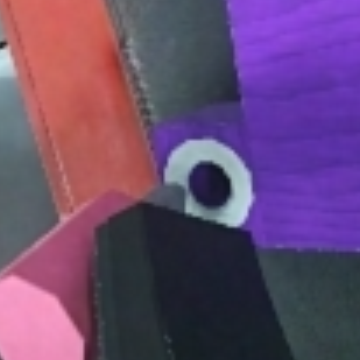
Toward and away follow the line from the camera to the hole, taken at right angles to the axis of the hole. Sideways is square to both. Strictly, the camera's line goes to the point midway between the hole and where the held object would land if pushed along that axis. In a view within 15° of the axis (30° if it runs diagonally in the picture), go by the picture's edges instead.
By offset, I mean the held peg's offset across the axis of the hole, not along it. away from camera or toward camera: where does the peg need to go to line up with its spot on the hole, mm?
toward camera, 4.3 mm

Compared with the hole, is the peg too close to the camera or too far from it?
Too far

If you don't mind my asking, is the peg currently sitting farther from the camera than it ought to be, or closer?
farther

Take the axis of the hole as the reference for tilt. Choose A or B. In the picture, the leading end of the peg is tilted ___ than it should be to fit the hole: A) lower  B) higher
B
